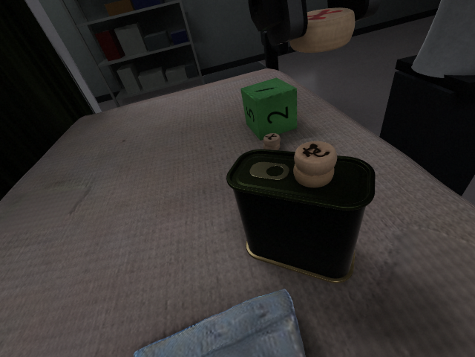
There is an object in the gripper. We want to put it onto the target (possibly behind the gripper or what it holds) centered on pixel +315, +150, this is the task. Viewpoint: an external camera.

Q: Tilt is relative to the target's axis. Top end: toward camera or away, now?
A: toward

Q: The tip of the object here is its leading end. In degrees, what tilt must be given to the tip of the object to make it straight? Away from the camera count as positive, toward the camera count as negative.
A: -4°

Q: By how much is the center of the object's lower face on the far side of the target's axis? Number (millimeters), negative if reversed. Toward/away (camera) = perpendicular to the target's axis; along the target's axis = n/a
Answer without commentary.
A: -6.8

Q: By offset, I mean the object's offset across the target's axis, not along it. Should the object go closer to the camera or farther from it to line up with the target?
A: Farther

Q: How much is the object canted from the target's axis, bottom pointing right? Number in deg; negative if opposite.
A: -2

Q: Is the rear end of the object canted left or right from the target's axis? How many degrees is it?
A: Right, 2°

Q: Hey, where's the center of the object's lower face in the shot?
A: (319, 43)

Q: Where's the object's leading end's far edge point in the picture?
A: (319, 35)

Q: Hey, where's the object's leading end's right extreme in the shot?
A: (350, 40)

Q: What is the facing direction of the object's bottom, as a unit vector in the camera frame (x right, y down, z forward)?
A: [0.17, 0.71, 0.68]

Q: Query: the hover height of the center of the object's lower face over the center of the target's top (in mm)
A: 58.1 mm

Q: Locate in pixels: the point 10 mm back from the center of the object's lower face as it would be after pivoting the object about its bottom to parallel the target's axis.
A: (320, 14)

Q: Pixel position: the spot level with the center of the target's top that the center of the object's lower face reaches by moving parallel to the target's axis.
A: (315, 157)
